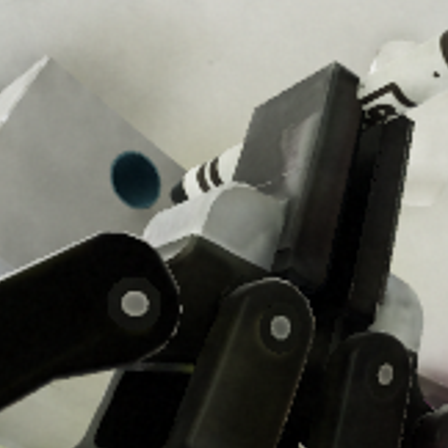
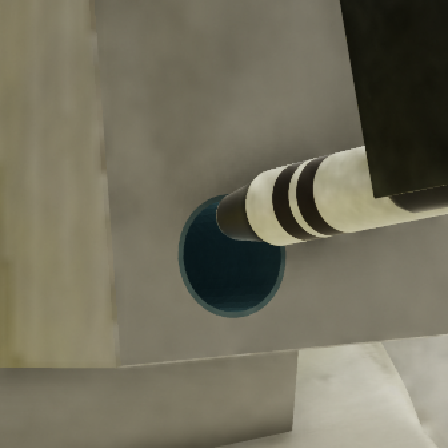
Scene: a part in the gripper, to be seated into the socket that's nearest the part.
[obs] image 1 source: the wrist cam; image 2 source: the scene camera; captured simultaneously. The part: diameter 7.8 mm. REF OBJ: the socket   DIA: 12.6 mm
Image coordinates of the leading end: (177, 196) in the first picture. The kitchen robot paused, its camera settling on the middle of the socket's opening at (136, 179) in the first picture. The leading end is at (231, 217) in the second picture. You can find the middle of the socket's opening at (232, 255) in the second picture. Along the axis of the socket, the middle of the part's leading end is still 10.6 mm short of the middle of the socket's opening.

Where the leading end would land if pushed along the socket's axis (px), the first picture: (148, 208)
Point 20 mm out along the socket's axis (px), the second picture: (328, 246)
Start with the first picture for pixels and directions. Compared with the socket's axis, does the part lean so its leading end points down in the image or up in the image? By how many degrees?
Down, 2 deg
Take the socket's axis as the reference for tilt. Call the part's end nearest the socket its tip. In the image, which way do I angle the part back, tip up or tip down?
Tip up
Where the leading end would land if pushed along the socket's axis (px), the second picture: (184, 223)
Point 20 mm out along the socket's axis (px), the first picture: (191, 154)
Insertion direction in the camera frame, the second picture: [-0.53, 0.04, 0.85]
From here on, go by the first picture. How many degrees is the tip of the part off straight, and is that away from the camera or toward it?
5°, away from the camera
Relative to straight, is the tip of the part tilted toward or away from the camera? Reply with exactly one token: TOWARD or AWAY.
AWAY
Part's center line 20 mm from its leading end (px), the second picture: (343, 193)
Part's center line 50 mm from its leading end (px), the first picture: (339, 117)
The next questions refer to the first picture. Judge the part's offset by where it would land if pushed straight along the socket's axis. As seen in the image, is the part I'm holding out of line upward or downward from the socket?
downward
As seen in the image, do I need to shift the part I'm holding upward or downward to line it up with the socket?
upward
